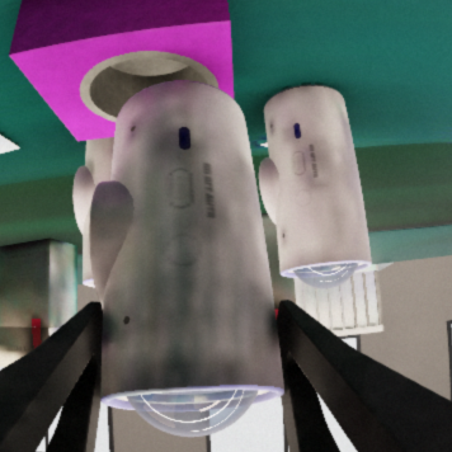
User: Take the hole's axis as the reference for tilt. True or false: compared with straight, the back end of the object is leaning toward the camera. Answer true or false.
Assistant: true
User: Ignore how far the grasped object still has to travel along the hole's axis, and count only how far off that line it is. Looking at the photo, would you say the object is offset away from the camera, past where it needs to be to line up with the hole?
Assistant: No
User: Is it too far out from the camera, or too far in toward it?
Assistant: Too far in toward the camera, 8.3 mm.
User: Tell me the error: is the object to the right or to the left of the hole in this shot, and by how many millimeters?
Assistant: To the right, 11.9 millimeters
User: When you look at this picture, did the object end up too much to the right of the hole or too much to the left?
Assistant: right
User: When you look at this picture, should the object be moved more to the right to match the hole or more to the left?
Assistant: left
